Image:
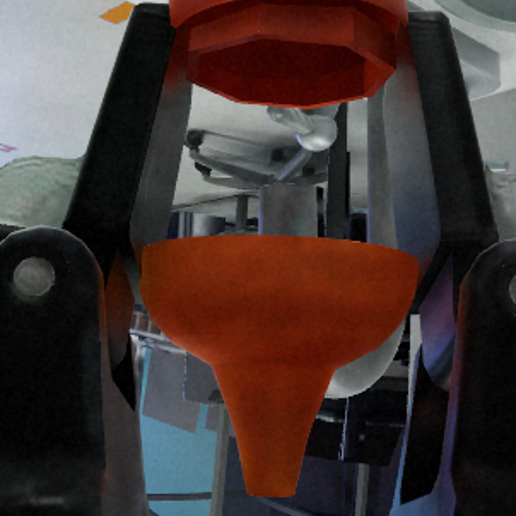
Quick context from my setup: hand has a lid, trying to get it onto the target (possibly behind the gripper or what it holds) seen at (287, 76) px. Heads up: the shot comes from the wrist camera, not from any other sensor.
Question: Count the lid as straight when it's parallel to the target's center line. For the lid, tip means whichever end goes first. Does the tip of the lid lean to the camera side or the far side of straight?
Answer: It leans to the far side, by 10°.

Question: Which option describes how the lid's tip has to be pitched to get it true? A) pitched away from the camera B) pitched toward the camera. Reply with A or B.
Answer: B
